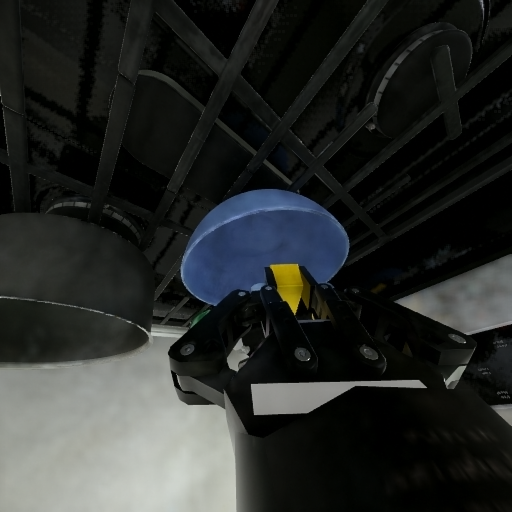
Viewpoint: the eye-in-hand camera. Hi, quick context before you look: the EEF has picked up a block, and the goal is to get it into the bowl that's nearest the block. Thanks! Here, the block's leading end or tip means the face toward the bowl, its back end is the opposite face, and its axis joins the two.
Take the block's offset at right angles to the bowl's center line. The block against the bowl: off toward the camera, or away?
away
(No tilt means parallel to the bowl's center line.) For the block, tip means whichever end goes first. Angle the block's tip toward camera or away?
toward
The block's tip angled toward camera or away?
away
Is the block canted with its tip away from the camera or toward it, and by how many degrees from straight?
Tip away from the camera, 7.7°
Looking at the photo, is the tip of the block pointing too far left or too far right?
It's pointing too far right.
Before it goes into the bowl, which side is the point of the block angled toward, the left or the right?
It's angled toward the right.
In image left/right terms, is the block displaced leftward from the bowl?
No
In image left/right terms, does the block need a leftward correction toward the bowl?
Yes
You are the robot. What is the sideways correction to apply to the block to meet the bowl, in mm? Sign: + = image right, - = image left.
-8.8 mm
